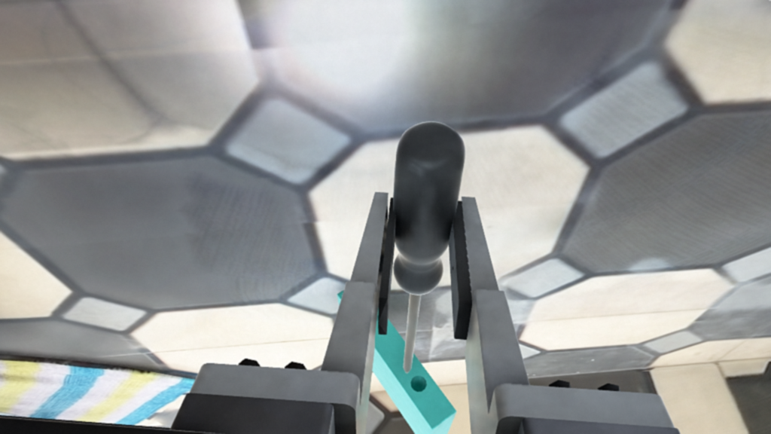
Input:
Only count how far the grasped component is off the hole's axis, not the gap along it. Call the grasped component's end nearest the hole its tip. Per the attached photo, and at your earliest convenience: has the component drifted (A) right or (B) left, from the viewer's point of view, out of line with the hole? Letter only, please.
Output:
B

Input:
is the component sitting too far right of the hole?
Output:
no

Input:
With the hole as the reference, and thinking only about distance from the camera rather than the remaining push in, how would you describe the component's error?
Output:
Closer to the camera than the target
